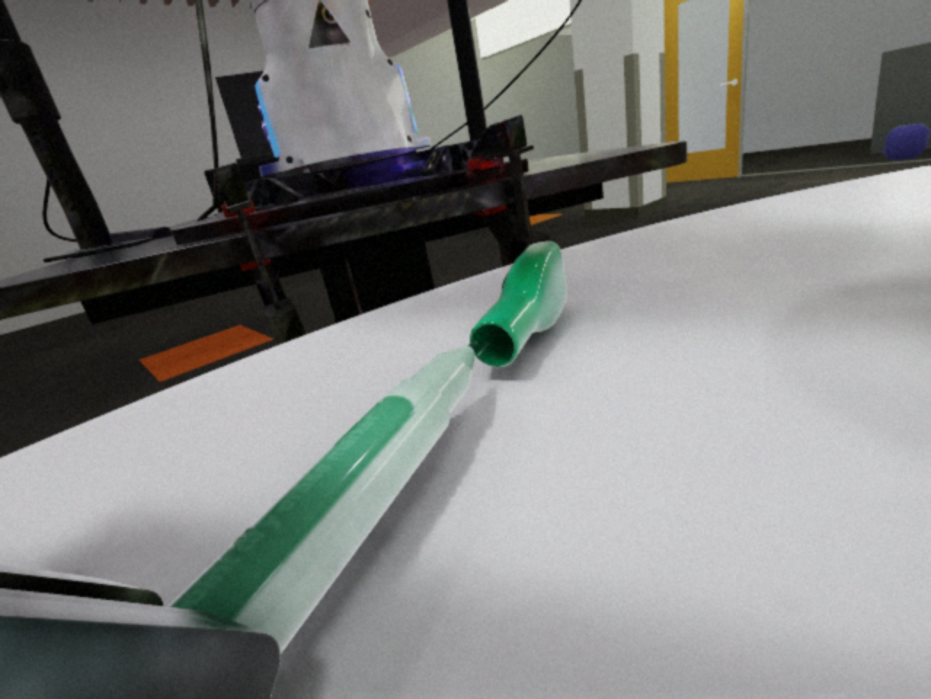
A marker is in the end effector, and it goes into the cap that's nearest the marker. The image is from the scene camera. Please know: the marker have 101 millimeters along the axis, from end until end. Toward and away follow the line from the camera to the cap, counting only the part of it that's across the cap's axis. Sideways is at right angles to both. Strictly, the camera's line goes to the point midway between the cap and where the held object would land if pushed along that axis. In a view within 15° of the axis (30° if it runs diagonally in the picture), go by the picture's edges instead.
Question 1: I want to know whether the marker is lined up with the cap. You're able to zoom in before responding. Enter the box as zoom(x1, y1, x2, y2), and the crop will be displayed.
zoom(390, 280, 540, 430)
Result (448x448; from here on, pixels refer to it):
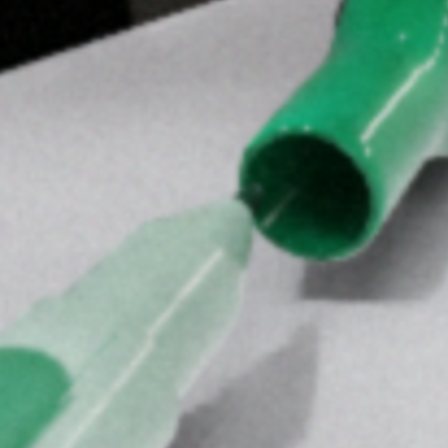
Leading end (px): (260, 186)
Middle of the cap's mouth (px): (307, 195)
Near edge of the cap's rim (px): (343, 150)
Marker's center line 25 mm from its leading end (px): (89, 383)
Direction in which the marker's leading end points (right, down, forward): [0.38, -0.42, 0.83]
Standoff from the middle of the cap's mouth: 2.5 mm
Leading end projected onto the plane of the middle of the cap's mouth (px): (273, 170)
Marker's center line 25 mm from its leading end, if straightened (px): (88, 392)
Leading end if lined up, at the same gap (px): (294, 211)

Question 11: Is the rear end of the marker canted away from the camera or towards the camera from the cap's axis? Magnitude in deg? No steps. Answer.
Towards, 1°

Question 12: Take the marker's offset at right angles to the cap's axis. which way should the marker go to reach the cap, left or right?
right

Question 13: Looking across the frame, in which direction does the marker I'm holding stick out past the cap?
To the left.
